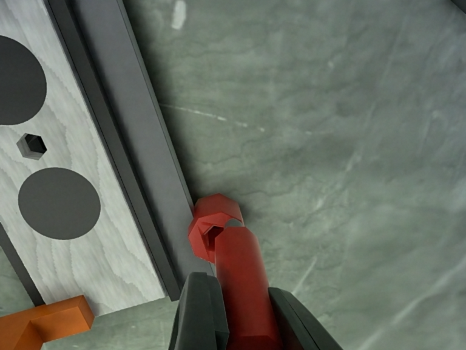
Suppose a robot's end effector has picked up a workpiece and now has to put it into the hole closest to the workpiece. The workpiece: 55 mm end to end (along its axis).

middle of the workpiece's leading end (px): (232,223)
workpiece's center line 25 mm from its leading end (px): (239,269)
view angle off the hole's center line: 29°
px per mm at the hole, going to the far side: 2.7
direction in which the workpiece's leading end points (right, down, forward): [-0.07, -0.36, 0.93]
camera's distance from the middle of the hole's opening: 13.4 cm
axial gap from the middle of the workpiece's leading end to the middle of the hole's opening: 0.002 m
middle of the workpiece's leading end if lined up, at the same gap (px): (218,241)
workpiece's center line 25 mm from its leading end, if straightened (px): (240,268)
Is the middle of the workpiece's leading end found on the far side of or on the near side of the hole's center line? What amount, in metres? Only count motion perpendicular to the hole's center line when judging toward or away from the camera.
0.006 m to the near side
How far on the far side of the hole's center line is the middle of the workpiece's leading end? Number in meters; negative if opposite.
-0.006
